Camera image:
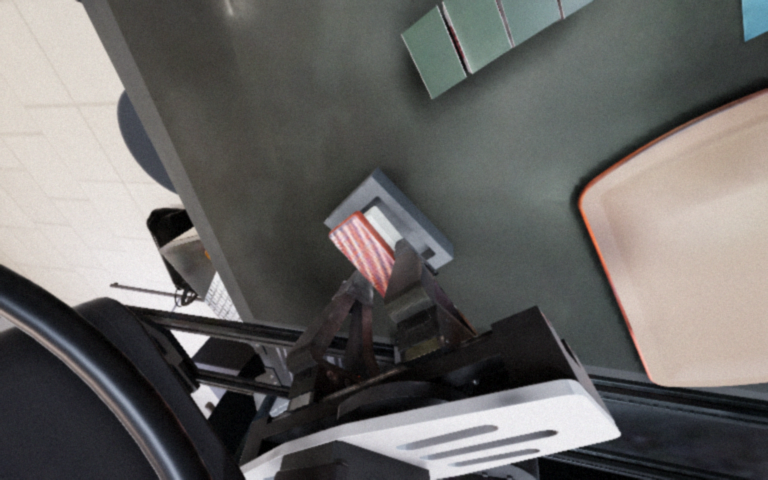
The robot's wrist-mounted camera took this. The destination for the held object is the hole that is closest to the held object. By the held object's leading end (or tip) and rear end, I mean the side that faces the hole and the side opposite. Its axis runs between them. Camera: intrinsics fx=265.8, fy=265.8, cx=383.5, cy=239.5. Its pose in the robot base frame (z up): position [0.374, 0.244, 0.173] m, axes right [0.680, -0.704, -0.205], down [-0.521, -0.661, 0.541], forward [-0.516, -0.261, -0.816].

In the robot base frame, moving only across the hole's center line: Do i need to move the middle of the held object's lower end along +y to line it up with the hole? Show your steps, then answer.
Move right ≈ -0.8 mm, along [0.50, -0.87, 0.00]
Move to the far side ≈ 8.1 mm, along [-0.87, -0.50, 0.00]
y: -0.8 × -0.87 + 8.1 × -0.5 = -3.4 mm
Answer: no

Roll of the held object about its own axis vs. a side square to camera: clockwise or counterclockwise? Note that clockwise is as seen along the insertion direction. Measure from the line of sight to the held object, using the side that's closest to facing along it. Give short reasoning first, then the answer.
Across its leading end, its midline runs from (358, 218) to (417, 285)
Square to the camera, that would run from (345, 238) to (432, 267)
So it's rolled about 34° clockwise
Answer: clockwise

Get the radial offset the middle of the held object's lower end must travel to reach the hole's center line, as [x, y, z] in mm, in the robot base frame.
[-7.4, -3.4, 0.0]

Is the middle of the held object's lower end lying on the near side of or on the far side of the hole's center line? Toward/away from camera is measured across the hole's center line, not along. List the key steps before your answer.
Leading end at (388, 252), hole at (392, 237)
Gap along the axis ≈ 32.9 mm
Pushed straight in, it lands at (396, 230)
Its miss has a component of 7.9 px to the near side
Scale that way ≈ 0.97 px/mm
Offset = 7.9 / 0.97 = 8.1 mm
Answer: near side

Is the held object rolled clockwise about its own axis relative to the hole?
yes

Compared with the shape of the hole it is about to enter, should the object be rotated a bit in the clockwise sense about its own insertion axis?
No

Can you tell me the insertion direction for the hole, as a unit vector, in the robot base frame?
[0.00, 0.00, -1.00]

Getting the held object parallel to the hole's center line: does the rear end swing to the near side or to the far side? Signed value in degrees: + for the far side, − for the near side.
8

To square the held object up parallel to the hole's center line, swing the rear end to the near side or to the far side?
far side

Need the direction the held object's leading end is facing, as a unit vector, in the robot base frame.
[-0.12, -0.08, -0.99]
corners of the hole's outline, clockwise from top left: (348, 221), (377, 195), (436, 254), (405, 273)
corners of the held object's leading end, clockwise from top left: (342, 230), (375, 204), (435, 274), (400, 295)
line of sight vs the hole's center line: 34°
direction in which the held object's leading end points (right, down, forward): [0.17, -0.42, 0.89]
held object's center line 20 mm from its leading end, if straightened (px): (383, 269)
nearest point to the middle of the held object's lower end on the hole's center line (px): (385, 260)
